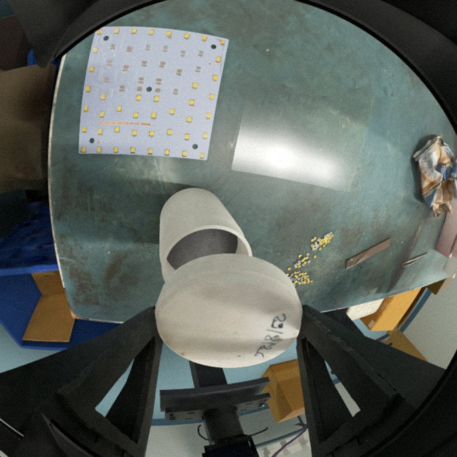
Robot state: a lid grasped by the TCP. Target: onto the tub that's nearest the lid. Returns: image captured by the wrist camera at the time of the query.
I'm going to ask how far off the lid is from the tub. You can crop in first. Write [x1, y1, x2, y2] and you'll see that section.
[80, 160, 290, 370]
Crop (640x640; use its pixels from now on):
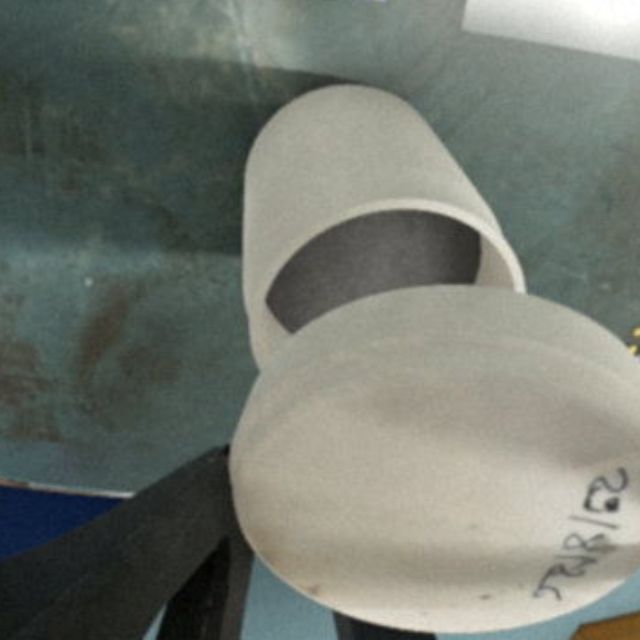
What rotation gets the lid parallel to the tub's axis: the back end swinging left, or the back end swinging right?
right
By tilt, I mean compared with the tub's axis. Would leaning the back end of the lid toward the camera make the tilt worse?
Yes
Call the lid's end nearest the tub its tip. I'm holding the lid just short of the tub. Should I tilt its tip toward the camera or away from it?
Toward the camera.
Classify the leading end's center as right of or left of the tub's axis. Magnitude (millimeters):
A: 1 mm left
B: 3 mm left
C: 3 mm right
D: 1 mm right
C
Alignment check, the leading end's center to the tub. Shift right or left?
left
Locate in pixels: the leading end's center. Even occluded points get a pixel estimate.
(453, 453)
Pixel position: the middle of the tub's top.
(391, 326)
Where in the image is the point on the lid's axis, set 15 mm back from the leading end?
(453, 533)
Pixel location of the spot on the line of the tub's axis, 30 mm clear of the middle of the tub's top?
(430, 440)
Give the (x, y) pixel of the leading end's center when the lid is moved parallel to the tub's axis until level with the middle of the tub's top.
(405, 324)
